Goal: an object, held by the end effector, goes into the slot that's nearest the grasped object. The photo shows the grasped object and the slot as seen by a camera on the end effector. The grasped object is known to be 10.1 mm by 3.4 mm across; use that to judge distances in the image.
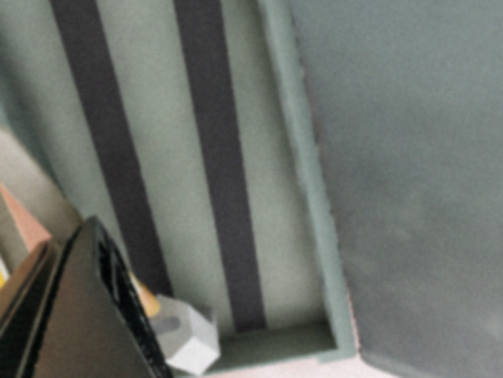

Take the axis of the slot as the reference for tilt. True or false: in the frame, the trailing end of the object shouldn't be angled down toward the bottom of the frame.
False
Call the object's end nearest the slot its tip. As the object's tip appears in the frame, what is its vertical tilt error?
Tip tilted down
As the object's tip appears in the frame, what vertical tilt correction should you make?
Tip tilted up
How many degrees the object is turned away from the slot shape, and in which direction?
7° counterclockwise
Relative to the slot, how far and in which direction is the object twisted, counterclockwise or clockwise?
It's twisted 7° counterclockwise.
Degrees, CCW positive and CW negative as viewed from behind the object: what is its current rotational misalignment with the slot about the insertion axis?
7°
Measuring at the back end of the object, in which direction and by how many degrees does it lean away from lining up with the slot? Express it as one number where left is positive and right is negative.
+4°
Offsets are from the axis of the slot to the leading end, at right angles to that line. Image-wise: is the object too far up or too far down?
Too far up
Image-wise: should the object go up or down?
Down
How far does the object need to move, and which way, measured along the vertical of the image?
4 mm toward the bottom
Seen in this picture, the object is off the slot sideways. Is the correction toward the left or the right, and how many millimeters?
Toward the right, 5 mm
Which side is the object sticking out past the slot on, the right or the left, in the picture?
left
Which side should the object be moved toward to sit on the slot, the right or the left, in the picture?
right
